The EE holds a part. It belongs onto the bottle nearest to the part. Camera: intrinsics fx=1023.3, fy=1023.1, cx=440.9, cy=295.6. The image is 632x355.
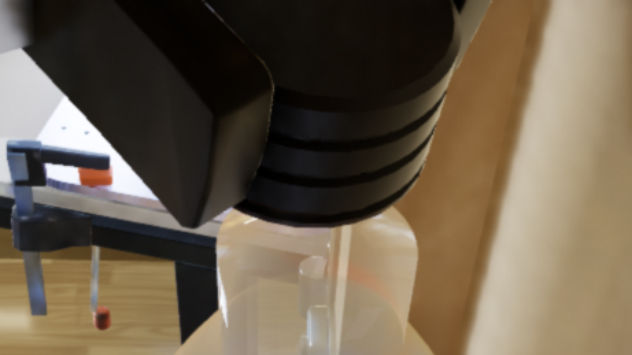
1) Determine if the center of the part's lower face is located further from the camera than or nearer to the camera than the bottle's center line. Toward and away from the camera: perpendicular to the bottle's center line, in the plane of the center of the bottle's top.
Further

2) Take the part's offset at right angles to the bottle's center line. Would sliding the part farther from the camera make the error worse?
Yes

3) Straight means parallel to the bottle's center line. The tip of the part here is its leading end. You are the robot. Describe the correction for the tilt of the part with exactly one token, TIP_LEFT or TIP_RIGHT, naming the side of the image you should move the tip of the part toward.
TIP_RIGHT

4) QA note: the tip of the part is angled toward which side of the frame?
Left

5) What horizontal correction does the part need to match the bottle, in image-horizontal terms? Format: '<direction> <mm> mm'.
right 2.8 mm

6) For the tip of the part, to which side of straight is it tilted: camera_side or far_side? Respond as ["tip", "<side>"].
["tip", "far_side"]

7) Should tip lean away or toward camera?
toward
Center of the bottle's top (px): (318, 246)
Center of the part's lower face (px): (301, 128)
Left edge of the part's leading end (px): (169, 111)
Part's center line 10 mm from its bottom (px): (311, 64)
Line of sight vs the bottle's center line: 44°
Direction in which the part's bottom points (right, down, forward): [-0.22, 0.57, 0.79]
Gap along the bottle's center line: 15.1 mm
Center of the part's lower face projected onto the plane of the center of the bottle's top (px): (297, 221)
